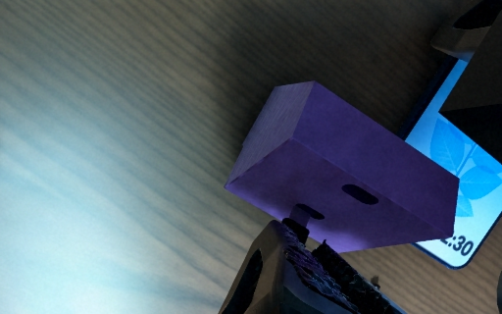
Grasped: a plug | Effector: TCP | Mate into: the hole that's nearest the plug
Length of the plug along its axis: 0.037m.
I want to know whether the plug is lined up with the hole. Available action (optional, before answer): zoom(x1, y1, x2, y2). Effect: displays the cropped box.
zoom(250, 170, 350, 270)
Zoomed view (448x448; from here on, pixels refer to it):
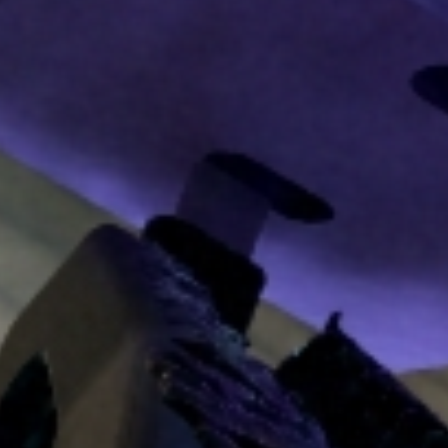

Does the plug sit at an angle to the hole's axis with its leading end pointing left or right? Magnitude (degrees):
Right, 2°
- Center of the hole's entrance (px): (268, 187)
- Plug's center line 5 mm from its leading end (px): (214, 231)
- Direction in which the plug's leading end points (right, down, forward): [0.40, -0.79, 0.46]
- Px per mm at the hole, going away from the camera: 4.3
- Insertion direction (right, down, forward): [0.37, -0.81, 0.46]

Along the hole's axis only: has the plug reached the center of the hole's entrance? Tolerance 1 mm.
Yes
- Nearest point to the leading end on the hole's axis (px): (266, 193)
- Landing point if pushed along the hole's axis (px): (235, 177)
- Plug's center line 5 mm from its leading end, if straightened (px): (216, 231)
